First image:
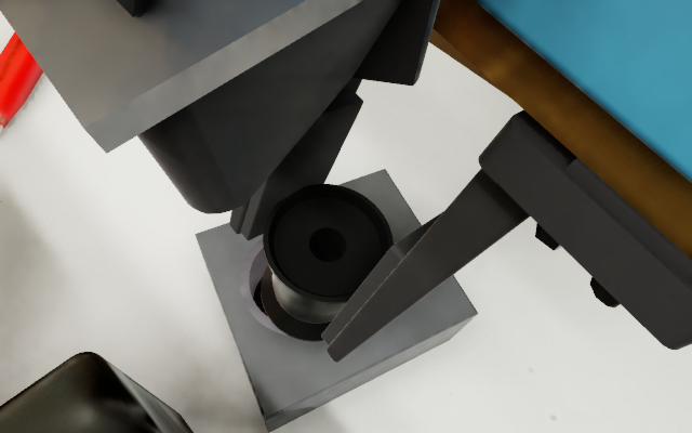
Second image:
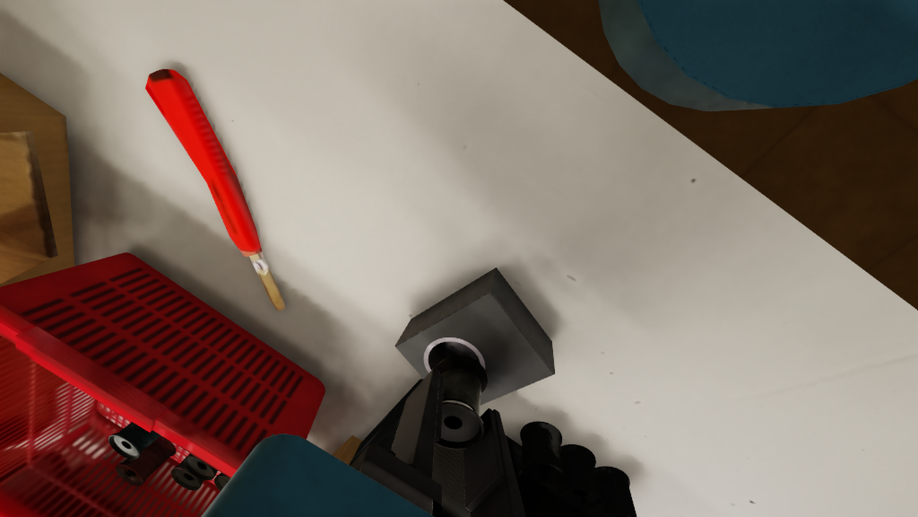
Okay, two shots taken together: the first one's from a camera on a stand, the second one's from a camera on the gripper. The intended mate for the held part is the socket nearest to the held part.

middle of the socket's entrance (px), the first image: [300, 277]
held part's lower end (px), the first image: [313, 289]
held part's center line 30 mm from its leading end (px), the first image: [327, 246]
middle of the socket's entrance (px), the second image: [453, 363]
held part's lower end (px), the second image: [460, 377]
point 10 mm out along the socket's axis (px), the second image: [450, 375]
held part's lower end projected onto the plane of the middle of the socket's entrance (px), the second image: [462, 371]
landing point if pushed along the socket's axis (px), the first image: [312, 295]
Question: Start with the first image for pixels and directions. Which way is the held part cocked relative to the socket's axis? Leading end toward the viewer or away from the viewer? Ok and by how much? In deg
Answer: away, 1°
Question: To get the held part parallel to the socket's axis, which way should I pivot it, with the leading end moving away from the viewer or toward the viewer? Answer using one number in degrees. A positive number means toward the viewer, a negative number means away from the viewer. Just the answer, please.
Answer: 1
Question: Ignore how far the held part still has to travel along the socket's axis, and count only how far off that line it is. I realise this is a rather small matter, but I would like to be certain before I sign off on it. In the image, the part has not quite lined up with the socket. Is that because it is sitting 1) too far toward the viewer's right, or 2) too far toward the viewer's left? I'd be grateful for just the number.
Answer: 1
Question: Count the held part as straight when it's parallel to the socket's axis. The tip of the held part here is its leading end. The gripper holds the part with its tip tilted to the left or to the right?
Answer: The tip is tilted to the left.
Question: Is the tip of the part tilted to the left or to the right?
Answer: The tip is tilted to the left.
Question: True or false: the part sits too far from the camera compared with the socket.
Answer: False
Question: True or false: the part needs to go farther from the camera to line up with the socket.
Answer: True
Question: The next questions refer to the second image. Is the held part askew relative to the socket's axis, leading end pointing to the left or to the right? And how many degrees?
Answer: left, 4°
